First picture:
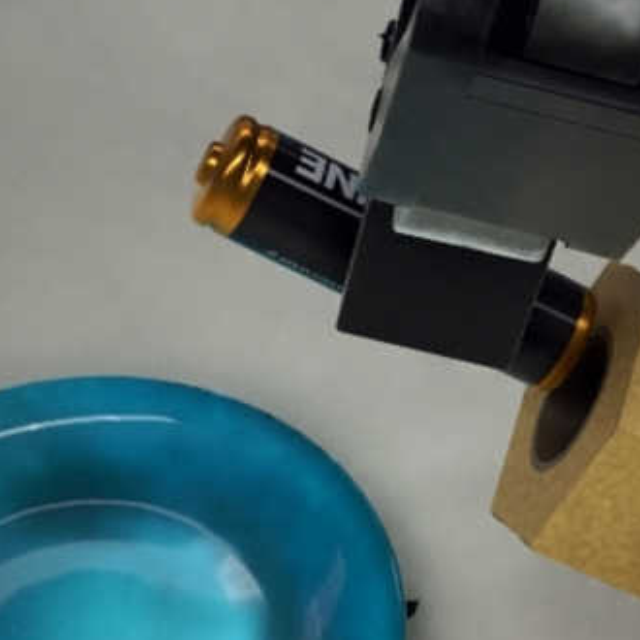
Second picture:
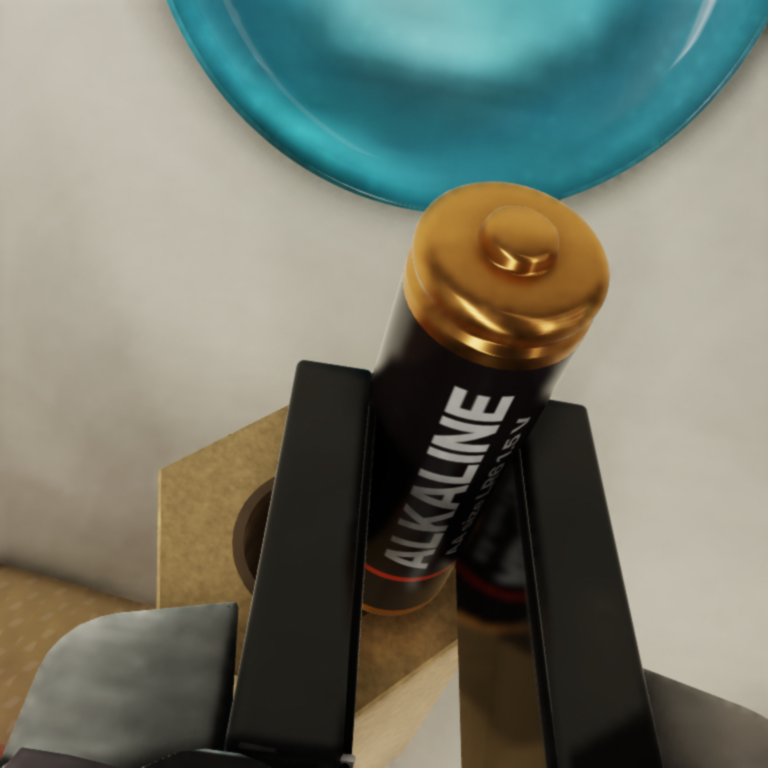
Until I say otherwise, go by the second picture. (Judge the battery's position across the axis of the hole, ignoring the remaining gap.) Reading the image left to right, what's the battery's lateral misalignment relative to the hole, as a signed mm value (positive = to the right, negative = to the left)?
+7.4 mm
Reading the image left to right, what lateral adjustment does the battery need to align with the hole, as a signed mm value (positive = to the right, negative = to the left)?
-7.4 mm
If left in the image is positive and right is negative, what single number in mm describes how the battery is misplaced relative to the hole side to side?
-7.4 mm
